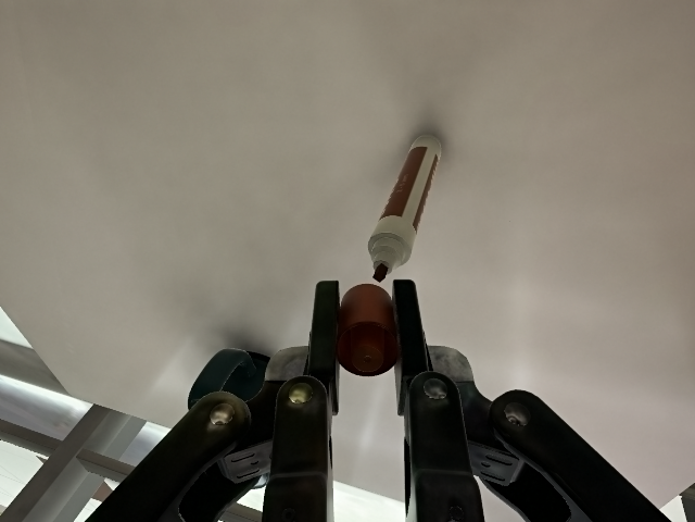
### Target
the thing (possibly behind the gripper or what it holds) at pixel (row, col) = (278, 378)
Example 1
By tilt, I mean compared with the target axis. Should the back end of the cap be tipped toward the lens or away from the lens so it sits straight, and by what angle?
Away from the lens, 21°
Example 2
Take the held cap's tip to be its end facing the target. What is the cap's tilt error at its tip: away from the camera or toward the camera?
The tip is off by 21° away from the camera.
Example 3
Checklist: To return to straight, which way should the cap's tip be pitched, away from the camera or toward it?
The tip should be pitched 21° toward the camera.
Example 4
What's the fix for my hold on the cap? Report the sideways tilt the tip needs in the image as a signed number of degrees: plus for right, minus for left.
10°
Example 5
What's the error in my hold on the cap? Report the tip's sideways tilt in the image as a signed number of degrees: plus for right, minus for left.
-10°
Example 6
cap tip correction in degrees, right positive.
10
